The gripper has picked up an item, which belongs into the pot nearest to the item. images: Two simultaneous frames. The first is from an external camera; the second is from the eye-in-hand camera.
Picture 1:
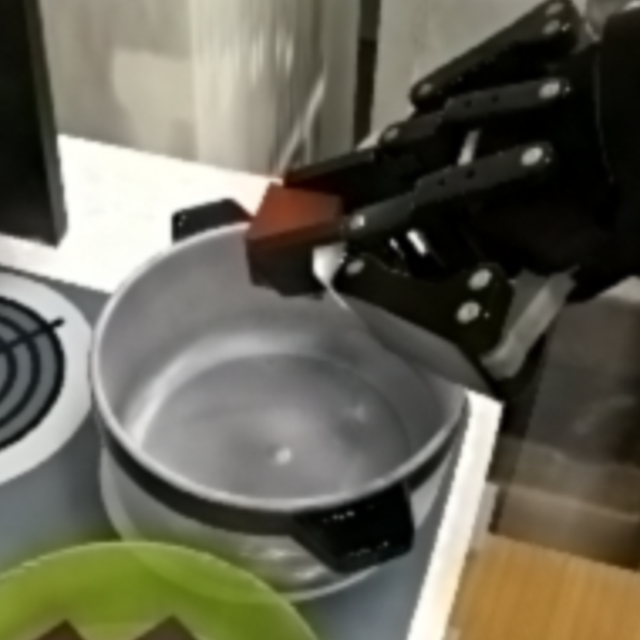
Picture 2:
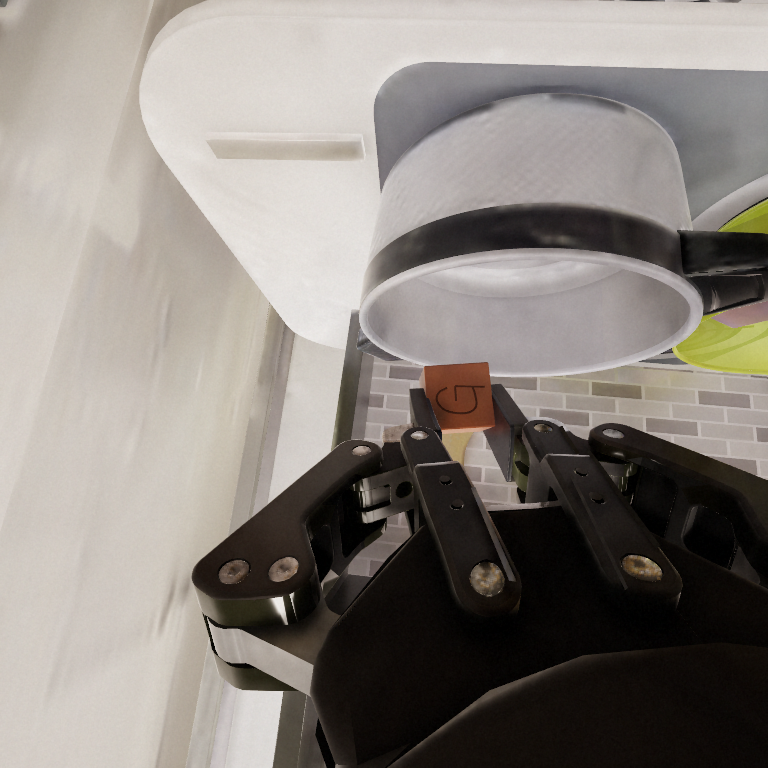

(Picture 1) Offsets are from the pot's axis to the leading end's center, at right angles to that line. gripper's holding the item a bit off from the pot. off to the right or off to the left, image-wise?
to the right

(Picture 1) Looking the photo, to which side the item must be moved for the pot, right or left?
Left

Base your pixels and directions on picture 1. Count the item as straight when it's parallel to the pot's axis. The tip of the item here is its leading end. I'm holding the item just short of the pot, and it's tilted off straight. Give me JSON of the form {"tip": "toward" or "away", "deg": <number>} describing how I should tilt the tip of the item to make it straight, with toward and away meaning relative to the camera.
{"tip": "toward", "deg": 8}

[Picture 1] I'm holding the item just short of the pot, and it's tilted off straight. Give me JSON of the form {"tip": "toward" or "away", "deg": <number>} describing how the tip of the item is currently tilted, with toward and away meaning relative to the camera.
{"tip": "away", "deg": 8}

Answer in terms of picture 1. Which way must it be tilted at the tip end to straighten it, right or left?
left

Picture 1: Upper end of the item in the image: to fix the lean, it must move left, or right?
right

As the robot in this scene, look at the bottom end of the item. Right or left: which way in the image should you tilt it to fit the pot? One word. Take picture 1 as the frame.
left

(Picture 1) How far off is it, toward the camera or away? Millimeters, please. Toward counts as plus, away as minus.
-23 mm
